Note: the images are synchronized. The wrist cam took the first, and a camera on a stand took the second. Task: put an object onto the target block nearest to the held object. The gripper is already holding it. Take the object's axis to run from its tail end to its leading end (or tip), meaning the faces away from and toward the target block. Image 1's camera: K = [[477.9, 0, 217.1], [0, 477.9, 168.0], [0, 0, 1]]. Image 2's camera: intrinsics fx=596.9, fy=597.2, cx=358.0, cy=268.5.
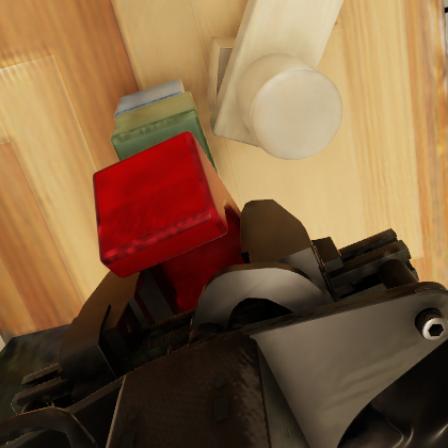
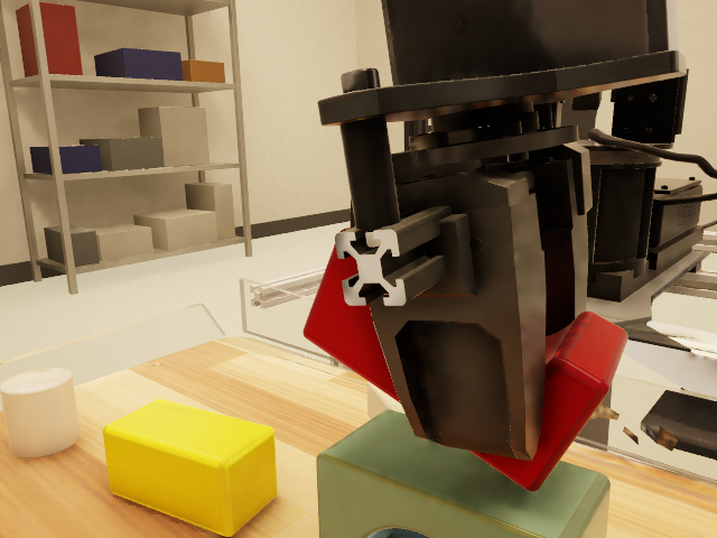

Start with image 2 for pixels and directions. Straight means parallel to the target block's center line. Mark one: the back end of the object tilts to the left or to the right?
right
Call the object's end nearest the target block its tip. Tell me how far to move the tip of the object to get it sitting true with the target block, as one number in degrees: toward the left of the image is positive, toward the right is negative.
-22°
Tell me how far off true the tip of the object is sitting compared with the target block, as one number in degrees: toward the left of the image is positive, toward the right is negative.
22°
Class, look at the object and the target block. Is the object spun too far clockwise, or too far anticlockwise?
anticlockwise
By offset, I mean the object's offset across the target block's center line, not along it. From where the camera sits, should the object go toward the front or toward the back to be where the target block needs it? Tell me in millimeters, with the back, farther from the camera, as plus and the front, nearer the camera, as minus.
-5 mm
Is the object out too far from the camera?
Yes
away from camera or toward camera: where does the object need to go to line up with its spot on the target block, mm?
toward camera, 5 mm
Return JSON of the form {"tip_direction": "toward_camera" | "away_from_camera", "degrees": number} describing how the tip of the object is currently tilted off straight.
{"tip_direction": "away_from_camera", "degrees": 13}
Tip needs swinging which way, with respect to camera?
Toward the camera.
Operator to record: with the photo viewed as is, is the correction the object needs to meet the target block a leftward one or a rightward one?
Rightward
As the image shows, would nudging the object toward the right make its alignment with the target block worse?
No
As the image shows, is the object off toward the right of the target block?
No
